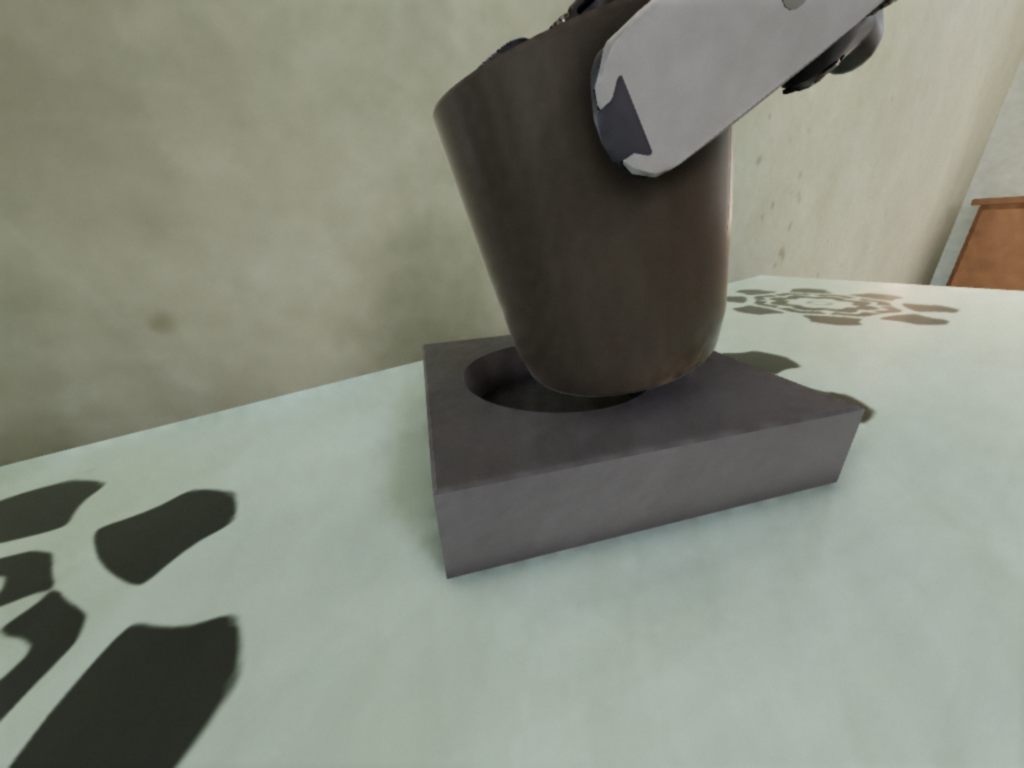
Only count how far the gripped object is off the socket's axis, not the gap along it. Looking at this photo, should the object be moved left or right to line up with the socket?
It should be moved left.
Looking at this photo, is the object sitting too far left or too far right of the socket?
It's sitting too far right.
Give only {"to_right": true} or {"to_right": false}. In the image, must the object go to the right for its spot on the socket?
{"to_right": false}
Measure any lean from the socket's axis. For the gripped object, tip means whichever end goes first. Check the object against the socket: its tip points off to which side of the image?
Right
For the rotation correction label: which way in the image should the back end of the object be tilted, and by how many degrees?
Right, 13°
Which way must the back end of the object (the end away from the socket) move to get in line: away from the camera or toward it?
Away from the camera
